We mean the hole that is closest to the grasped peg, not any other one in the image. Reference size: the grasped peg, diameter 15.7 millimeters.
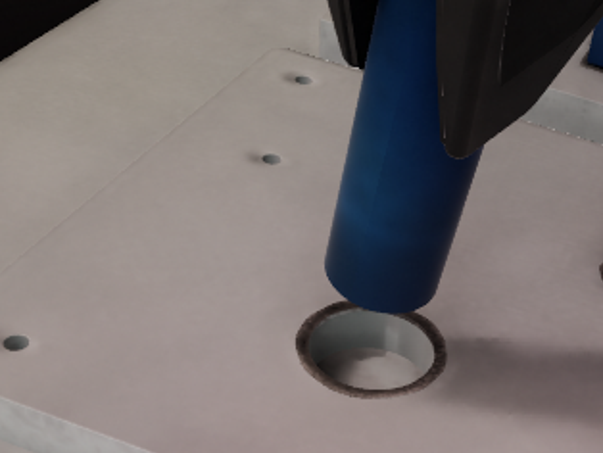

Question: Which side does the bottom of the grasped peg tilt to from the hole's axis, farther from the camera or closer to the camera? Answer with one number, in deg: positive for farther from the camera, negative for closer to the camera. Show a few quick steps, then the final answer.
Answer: If it were straight, the grasped peg would be seen about 53° from end-on
It's seen about 47° from end-on
Its rear end leans 53 - 47 = 6° closer to the camera, so its bottom points farther from the camera
Answer: 6

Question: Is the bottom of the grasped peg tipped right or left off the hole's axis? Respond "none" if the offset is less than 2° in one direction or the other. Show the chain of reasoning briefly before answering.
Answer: Bottom at [381, 273]
30 mm back along its center line: [430, 89]
If it were straight, that would be at [400, 66]
The difference has a component of 32.0 px right
At about 8.68 px/mm, that's 32.0 / 8.68 = 3.7 mm
Its rear end leans asin(3.7 / 30) = 7° that way, so its bottom points left
Answer: Left

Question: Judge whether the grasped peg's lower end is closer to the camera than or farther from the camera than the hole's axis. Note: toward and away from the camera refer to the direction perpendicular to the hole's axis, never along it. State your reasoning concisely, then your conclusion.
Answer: Bottom at [381, 273], hole at [372, 347]
Gap along the axis ≈ 15.9 mm
Pushed straight in, it lands at [373, 361]
Its miss has a component of 14.0 px closer to the camera
Scale that way ≈ 4.46 px/mm
Offset = 14.0 / 4.46 = 3.1 mm
Answer: Closer

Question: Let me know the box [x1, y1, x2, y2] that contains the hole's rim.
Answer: [308, 307, 434, 390]

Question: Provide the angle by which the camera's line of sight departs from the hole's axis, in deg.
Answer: 50°

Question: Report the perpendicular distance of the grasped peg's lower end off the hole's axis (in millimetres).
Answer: 3.1 mm

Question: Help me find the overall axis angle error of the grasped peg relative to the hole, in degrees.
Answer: 10°
